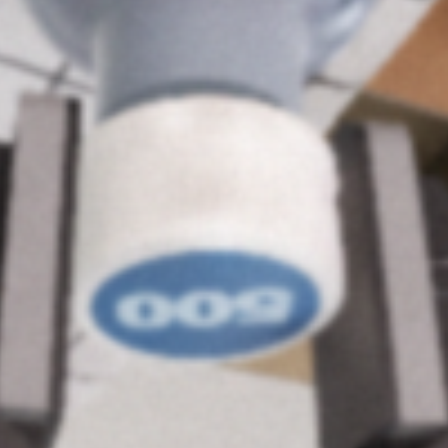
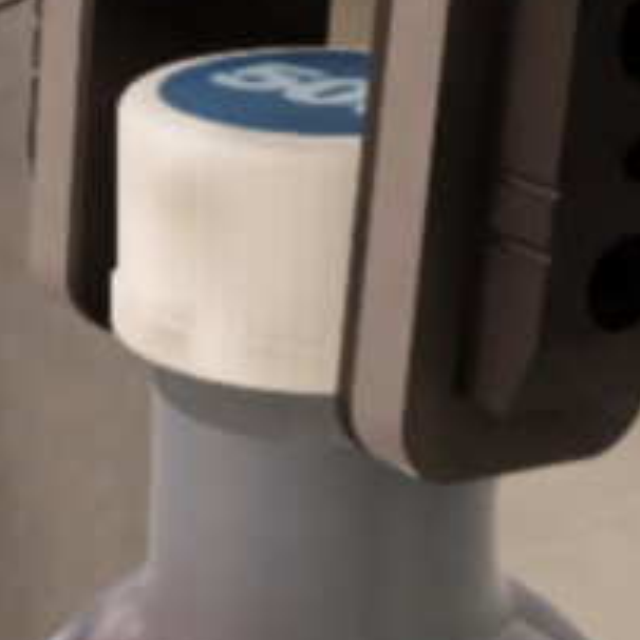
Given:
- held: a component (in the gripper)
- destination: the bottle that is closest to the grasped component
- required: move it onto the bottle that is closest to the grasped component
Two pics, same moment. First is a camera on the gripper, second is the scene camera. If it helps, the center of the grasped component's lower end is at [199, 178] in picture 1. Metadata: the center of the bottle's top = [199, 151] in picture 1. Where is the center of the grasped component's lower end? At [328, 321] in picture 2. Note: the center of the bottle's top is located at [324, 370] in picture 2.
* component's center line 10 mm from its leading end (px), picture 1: [203, 252]
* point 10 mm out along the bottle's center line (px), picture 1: [198, 220]
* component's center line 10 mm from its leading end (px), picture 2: [331, 188]
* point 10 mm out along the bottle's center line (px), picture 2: [326, 242]
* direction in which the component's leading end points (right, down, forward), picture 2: [0.00, 0.95, 0.32]
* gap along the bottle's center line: 4 mm
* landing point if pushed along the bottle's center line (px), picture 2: [327, 368]
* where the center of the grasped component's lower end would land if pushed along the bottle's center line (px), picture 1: [199, 153]

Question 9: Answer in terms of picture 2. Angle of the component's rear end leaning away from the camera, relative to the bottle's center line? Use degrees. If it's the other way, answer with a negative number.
5

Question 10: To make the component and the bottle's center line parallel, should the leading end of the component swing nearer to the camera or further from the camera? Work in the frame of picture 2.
further

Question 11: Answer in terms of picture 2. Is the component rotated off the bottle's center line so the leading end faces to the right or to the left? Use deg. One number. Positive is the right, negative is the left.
-1

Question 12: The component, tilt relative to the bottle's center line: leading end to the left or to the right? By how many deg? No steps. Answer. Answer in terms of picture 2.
left, 1 degree

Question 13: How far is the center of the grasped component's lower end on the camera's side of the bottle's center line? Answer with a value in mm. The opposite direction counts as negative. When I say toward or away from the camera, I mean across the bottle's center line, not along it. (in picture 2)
0

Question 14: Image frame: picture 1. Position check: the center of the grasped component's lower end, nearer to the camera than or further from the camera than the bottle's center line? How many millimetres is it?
0 mm
